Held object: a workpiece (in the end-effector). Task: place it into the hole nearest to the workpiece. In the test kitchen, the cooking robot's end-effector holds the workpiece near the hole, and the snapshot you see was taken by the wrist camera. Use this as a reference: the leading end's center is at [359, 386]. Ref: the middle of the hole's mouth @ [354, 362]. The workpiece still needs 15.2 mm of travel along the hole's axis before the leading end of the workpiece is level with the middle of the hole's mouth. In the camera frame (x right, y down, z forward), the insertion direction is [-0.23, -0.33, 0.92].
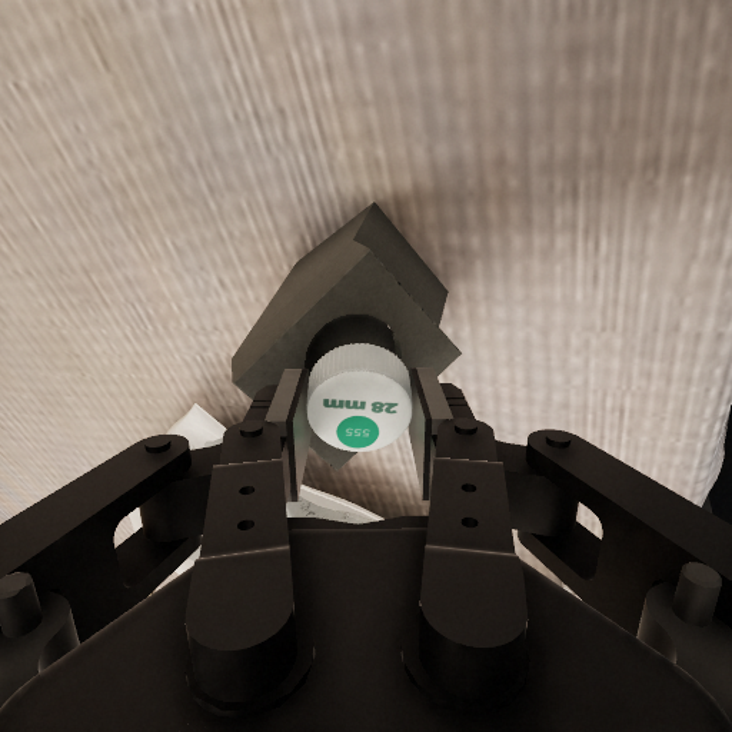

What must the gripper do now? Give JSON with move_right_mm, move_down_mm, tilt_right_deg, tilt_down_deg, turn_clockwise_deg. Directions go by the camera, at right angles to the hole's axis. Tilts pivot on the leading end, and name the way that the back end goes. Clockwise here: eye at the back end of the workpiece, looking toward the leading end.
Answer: {"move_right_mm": 1.8, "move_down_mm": -2.3, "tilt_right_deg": 12, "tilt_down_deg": -14, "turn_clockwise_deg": 0}

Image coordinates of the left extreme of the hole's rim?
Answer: [304, 366]

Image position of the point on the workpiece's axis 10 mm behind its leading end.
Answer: [359, 406]

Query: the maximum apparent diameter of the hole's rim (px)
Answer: 99 px

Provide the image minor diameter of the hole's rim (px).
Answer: 91 px

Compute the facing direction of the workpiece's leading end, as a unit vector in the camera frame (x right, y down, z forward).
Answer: [-0.02, -0.56, 0.83]

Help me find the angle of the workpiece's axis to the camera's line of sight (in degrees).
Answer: 36°

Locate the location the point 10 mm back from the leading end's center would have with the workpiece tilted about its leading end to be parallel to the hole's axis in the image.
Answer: [367, 398]

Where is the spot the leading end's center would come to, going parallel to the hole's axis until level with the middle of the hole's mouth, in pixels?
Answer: [349, 369]

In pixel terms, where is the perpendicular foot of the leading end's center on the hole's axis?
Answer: [365, 378]
